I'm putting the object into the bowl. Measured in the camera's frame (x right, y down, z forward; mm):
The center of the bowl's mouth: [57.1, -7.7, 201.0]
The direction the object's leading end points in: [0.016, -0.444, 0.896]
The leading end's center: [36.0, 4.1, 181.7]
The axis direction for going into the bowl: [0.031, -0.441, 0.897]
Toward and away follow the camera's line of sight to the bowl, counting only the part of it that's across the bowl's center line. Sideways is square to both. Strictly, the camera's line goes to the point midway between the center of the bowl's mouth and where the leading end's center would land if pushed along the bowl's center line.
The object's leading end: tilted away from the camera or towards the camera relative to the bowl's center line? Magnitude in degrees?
towards, 1 degree
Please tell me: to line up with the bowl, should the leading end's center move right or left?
right
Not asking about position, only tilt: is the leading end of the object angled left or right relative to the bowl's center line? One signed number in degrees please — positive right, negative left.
-1
